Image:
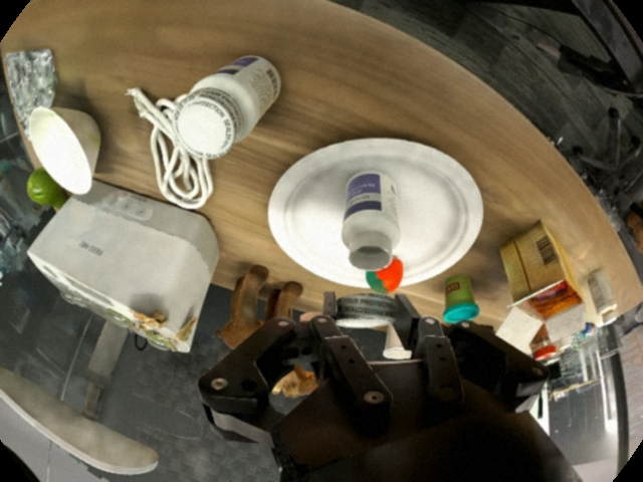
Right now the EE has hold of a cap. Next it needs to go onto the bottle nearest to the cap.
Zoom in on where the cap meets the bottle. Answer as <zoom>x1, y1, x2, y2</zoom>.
<zoom>310, 220, 430, 340</zoom>
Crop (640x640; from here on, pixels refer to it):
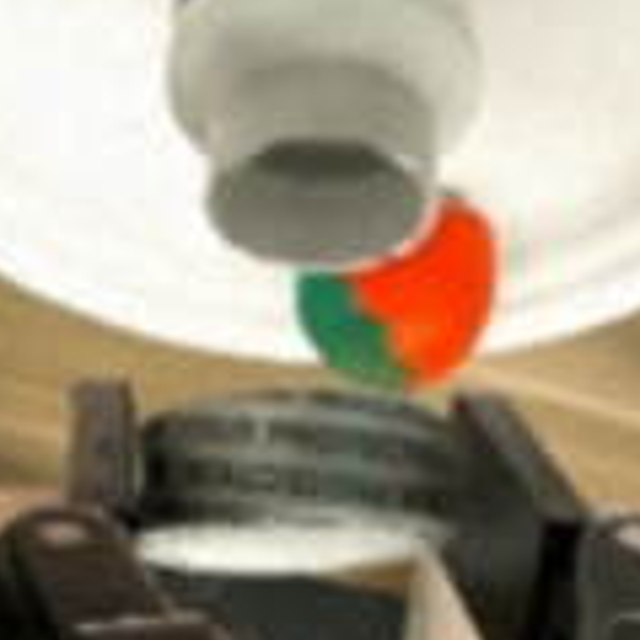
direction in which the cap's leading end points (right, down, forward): [0.03, -0.89, 0.46]

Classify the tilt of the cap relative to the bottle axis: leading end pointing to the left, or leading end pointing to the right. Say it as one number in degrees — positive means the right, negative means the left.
-4.4

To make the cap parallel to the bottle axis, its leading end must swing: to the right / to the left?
right
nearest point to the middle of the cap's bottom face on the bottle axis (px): (312, 431)

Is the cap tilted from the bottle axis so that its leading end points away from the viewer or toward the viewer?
toward

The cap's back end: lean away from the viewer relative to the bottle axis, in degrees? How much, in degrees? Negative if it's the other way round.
12.1
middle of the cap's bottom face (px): (290, 428)
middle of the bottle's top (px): (321, 209)
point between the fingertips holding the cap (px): (284, 457)
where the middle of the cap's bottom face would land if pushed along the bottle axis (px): (300, 206)
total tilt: 12.9°
